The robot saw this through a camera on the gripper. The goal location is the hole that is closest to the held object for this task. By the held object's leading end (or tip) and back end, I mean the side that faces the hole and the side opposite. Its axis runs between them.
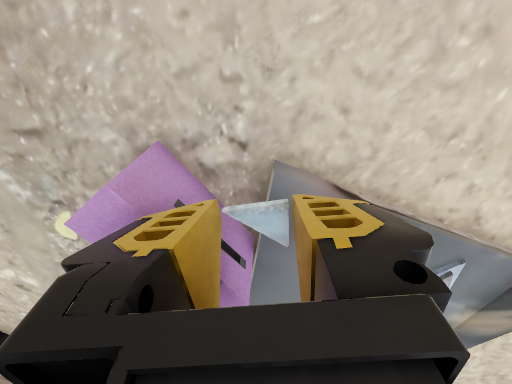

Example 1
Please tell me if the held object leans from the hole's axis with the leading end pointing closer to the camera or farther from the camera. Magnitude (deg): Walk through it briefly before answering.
Leading end at (257, 228)
20 mm back along its center line: (282, 205)
If it were straight, that would be at (288, 209)
The difference has a component of 2.0 px closer to the camera
At about 0.59 px/mm, that's 2.0 / 0.59 = 3.4 mm
Its back end leans asin(3.4 / 20) = 10° that way, so its leading end points farther from the camera
Answer: farther, 10 degrees
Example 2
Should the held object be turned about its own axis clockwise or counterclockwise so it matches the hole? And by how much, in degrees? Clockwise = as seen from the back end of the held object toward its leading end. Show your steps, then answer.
Across its leading end, its midline runs from (221, 209) to (288, 245)
Matched to the hole, that would run from (222, 206) to (288, 249)
So it's rolled about 7° counterclockwise
Answer: clockwise, 7 degrees
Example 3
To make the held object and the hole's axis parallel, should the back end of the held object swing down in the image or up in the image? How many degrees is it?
down, 9 degrees
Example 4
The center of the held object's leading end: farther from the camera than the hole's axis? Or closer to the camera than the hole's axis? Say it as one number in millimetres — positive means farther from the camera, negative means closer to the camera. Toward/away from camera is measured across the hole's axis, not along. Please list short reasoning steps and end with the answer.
Leading end at (257, 228), hole at (213, 236)
Gap along the axis ≈ 24.7 mm
Pushed straight in, it lands at (222, 249)
Its miss has a component of 0.6 px farther from the camera
Scale that way ≈ 1.03 px/mm
Offset = 0.6 / 1.03 = 0.6 mm
Answer: 0.6
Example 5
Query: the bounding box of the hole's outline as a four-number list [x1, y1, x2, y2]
[181, 205, 240, 264]
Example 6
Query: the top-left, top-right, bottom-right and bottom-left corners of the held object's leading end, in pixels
(222, 207), (288, 243), (288, 248), (221, 212)
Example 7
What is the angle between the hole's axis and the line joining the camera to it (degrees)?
56 degrees
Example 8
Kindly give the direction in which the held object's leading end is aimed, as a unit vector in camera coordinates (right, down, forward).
[-0.61, 0.63, 0.48]
